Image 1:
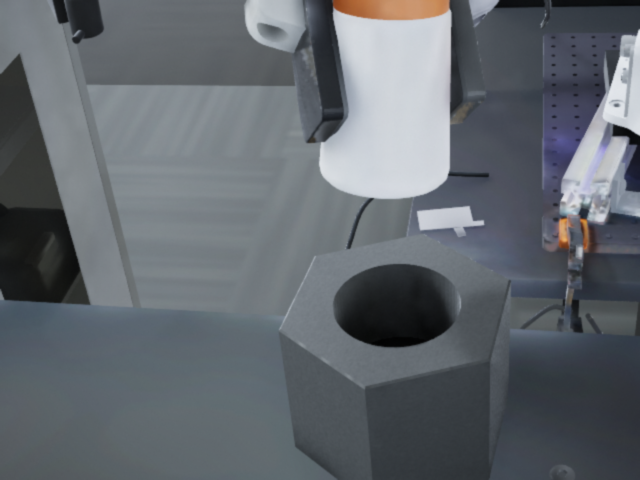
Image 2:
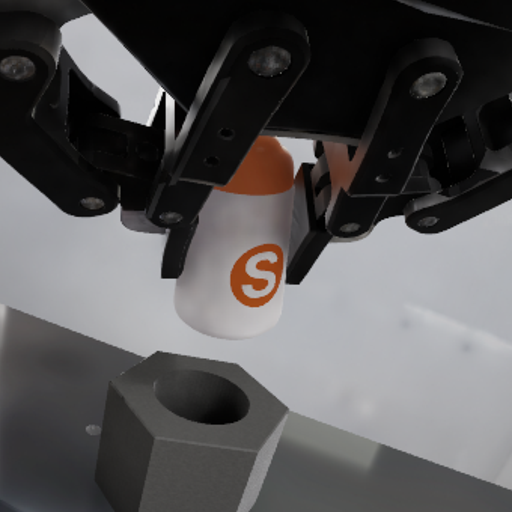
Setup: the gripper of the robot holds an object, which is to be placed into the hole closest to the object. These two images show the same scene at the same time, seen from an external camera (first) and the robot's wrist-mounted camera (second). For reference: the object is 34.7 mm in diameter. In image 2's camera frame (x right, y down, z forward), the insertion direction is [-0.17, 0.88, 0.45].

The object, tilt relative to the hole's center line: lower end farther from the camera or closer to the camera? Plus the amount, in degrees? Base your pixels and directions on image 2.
12 deg farther
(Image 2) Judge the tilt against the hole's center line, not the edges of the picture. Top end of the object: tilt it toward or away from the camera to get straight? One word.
away
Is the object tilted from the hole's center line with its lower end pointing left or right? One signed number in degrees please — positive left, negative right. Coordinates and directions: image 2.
-6
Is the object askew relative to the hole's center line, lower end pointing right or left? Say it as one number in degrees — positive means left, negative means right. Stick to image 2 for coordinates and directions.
-6
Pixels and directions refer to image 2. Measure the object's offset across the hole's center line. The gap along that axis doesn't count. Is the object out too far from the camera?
No
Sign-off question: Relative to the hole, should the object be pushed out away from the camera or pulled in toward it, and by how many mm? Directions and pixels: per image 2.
Out away from the camera, 8.4 mm
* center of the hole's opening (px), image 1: (396, 303)
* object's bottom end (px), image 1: (383, 177)
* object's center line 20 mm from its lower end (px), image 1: (386, 106)
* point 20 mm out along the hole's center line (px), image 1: (393, 247)
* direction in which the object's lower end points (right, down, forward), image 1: [-0.01, 0.90, 0.43]
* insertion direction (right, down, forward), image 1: [0.09, 0.80, 0.60]
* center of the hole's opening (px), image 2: (202, 395)
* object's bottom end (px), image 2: (226, 312)
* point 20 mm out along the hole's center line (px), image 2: (214, 347)
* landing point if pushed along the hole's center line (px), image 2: (202, 407)
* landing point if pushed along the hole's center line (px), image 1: (390, 285)
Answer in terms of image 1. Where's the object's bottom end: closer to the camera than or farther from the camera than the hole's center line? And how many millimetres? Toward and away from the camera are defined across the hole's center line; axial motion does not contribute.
8.3 mm farther
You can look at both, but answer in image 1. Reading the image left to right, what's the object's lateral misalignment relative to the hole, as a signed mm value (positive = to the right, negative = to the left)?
-1.5 mm
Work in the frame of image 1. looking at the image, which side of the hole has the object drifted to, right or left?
left
